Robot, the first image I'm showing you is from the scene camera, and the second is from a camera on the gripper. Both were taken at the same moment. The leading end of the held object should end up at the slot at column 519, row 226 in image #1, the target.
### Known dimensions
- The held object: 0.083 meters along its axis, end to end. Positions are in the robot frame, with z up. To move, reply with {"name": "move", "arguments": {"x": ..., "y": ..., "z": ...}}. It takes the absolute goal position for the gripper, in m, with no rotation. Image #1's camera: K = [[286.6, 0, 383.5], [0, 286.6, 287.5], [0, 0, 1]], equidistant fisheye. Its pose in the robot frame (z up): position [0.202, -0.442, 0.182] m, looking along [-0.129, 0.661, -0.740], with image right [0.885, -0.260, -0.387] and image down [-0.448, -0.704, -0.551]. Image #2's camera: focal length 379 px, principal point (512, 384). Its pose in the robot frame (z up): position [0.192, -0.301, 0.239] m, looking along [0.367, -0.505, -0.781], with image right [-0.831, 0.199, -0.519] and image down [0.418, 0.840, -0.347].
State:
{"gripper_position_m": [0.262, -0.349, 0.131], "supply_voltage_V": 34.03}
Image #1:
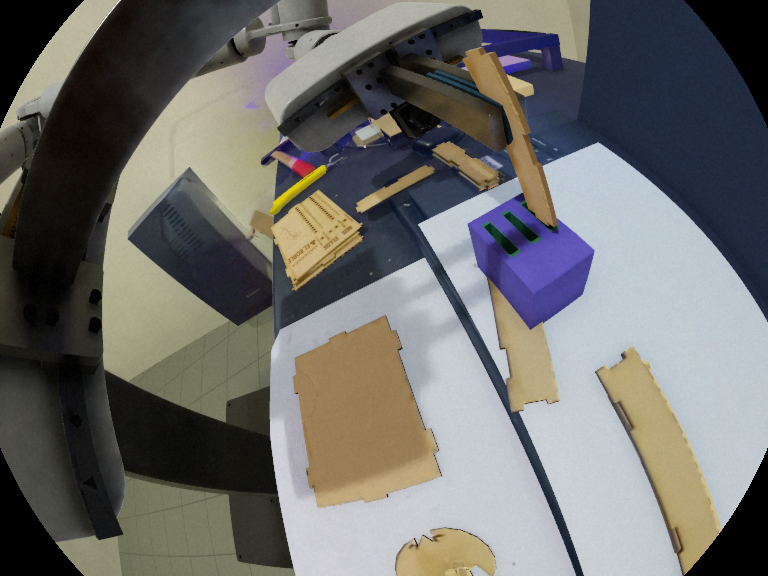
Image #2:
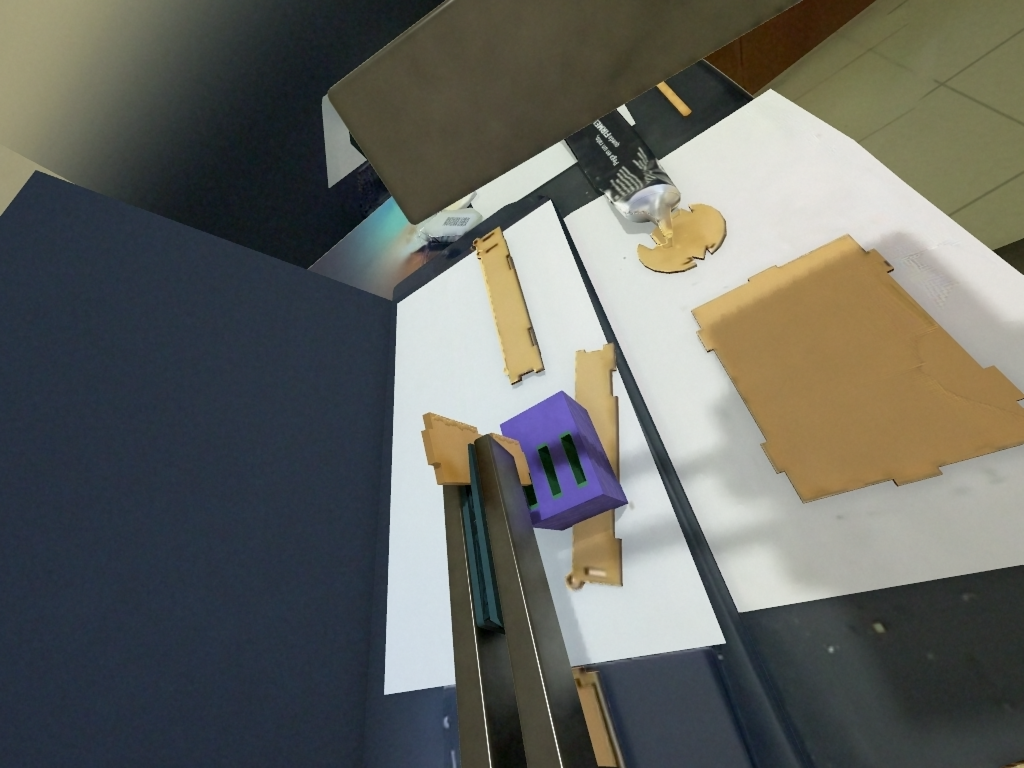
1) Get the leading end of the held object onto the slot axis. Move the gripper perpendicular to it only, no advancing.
{"name": "move", "arguments": {"x": 0.251, "y": -0.343, "z": 0.131}}
